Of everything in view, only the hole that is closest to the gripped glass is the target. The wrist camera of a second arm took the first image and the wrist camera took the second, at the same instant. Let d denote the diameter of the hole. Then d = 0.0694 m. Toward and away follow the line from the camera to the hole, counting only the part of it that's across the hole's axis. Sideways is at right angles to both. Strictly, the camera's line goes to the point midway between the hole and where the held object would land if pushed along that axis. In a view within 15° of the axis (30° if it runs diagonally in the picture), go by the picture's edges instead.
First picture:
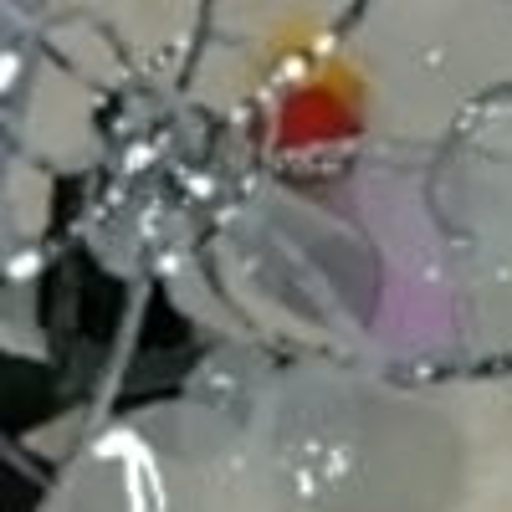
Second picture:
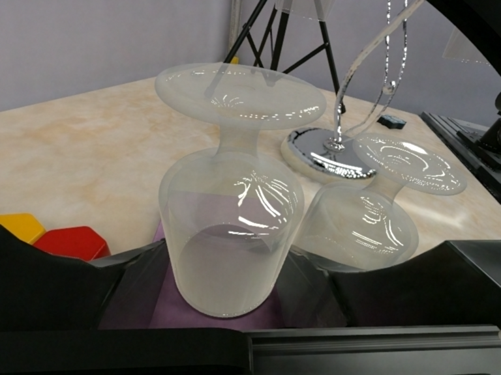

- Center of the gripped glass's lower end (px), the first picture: [323, 296]
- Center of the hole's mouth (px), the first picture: [325, 297]
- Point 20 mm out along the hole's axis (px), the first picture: [296, 283]
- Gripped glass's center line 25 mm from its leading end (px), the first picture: [286, 277]
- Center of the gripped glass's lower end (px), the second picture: [227, 261]
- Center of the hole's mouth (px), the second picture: [226, 263]
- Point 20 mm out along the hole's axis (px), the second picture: [229, 246]
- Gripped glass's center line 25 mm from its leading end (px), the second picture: [229, 239]
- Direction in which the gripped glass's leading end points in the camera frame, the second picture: [-0.12, 0.76, 0.64]
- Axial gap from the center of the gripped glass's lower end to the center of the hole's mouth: 2.0 mm
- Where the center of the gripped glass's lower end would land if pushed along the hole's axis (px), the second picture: [227, 263]
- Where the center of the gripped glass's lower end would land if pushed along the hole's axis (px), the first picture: [325, 298]

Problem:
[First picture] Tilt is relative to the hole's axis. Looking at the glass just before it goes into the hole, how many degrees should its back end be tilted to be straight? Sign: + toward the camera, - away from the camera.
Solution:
+2.6°

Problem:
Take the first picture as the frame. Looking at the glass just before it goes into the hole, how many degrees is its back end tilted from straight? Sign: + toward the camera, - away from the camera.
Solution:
-2.6°

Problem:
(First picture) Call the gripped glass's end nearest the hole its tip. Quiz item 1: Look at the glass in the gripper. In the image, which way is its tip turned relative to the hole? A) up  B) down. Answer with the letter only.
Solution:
B

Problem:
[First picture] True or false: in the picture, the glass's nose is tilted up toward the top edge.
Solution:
False
